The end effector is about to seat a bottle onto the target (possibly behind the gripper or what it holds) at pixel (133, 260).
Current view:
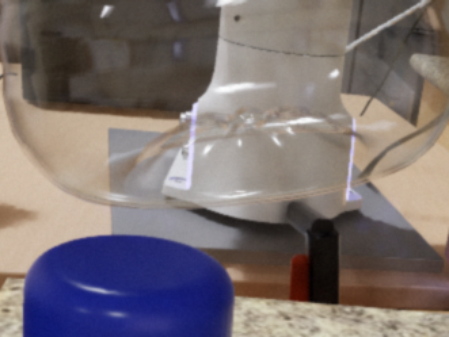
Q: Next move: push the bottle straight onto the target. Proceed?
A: Not yet. Tilt the bottle's upper end 12.4° right, pivoting on its lower end. Move the bottle 16.1 mm left and 6.9 mm toward the camera. Then slide it straight on.
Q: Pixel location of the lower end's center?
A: (249, 163)
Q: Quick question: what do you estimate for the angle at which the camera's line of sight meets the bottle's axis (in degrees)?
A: 76.6°
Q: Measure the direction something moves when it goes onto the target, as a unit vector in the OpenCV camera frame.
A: [-0.13, 0.90, 0.41]
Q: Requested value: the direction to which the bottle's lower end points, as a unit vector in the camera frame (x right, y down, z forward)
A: [0.09, 0.91, 0.41]
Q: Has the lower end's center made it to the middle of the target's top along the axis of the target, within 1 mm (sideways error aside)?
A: No
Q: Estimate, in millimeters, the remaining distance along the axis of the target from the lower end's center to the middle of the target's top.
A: 14.3 mm
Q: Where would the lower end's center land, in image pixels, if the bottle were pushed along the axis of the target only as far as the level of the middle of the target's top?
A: (241, 252)
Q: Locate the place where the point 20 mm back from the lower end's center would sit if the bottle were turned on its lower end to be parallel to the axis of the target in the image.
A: (262, 24)
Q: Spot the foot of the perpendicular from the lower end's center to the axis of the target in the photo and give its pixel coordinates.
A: (137, 165)
